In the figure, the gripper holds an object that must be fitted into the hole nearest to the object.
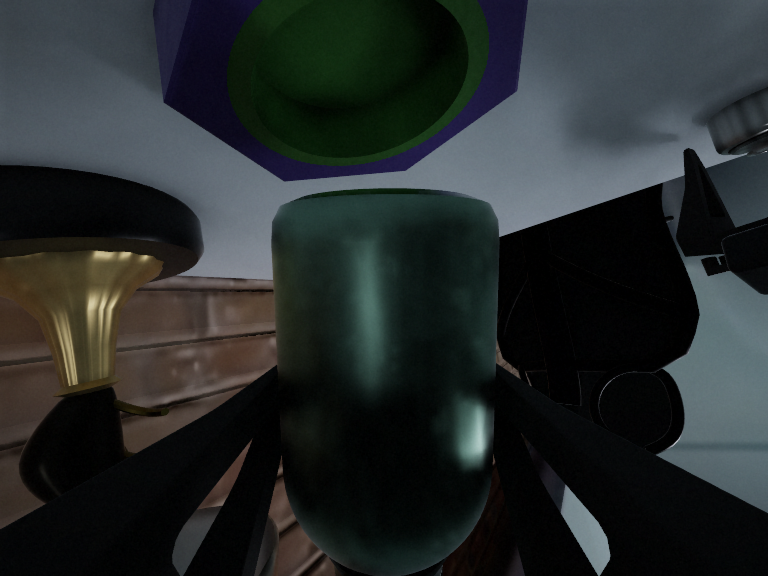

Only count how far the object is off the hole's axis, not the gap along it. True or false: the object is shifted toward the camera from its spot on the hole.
True
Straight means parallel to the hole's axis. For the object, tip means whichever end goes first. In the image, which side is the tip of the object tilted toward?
Right
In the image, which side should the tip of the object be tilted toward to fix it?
Left
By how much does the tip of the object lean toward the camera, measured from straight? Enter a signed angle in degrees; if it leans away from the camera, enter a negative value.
15°
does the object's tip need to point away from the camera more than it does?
yes
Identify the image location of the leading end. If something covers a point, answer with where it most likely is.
(384, 203)
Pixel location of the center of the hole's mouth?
(363, 97)
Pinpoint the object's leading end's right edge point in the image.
(483, 202)
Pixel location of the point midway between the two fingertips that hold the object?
(386, 376)
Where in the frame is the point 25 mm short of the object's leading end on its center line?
(385, 286)
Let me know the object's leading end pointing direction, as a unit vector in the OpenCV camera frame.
[-0.01, -0.99, -0.12]
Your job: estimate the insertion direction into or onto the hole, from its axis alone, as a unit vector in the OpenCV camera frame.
[-0.20, -0.97, 0.15]
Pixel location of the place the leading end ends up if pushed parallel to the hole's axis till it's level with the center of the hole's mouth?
(359, 91)
